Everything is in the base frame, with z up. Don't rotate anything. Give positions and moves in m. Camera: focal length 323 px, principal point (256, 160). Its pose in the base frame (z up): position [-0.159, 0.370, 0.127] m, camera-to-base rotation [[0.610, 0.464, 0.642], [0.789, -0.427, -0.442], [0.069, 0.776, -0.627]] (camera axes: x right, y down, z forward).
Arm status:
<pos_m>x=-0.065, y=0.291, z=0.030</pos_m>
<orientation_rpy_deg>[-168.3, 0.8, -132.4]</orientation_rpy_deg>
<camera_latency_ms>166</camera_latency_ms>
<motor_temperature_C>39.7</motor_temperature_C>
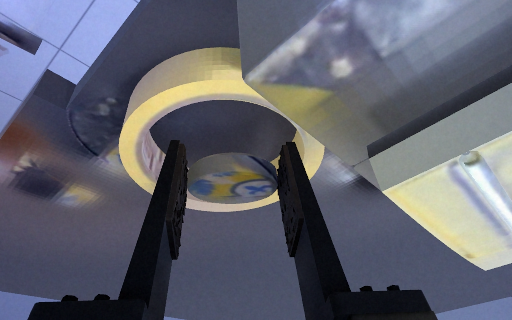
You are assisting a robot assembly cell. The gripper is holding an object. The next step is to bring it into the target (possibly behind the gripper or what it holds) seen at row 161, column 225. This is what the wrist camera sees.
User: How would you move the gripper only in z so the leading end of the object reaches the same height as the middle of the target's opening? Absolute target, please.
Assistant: x=-0.065, y=0.291, z=0.025
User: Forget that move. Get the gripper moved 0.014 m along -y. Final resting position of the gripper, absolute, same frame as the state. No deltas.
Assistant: x=-0.065, y=0.277, z=0.030
